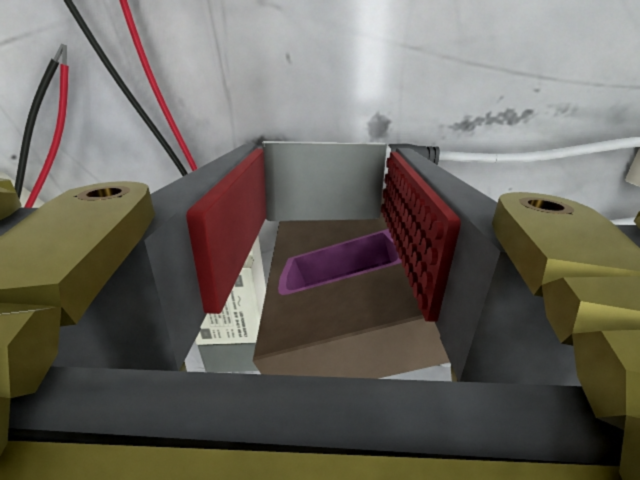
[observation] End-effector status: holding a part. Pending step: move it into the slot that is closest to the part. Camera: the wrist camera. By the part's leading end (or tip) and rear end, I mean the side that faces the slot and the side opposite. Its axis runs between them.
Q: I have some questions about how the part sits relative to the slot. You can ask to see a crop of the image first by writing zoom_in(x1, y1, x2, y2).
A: zoom_in(220, 90, 470, 340)
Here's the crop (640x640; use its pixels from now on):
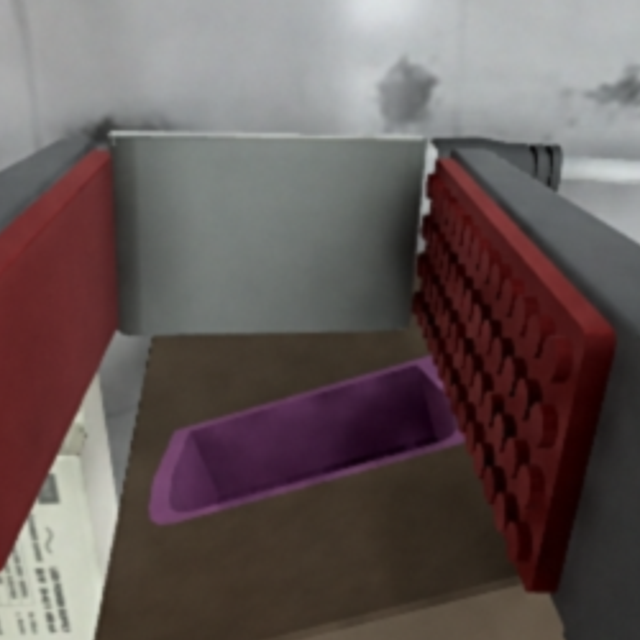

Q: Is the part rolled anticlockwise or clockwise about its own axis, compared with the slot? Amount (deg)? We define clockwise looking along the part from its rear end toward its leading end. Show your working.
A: Across its leading end, its midline runs from (117, 318) to (397, 313)
Matched to the slot, that would run from (118, 313) to (401, 318)
So it's rolled about 8° anticlockwise
Answer: Anticlockwise, 8°

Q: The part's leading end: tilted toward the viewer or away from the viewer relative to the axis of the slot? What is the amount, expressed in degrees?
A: Toward, 7°

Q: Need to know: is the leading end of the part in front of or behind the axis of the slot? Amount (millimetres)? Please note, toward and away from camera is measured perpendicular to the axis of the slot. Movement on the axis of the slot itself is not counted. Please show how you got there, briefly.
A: Leading end at (260, 315), slot at (305, 435)
Gap along the axis ≈ 22.0 mm
Pushed straight in, it lands at (305, 437)
Its miss has a component of 1.9 px toward the viewer
Scale that way ≈ 3.62 px/mm
Offset = 1.9 / 3.62 = 0.5 mm
Answer: In front, 0.5 mm

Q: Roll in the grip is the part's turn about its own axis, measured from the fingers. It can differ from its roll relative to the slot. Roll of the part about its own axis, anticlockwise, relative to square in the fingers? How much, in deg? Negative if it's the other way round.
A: 9

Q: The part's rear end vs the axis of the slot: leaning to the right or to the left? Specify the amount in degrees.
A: Right, 21°
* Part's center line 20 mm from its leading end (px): (264, 170)
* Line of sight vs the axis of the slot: 56°
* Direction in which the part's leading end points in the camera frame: [-0.02, 0.93, 0.36]
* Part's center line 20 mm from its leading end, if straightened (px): (212, 183)
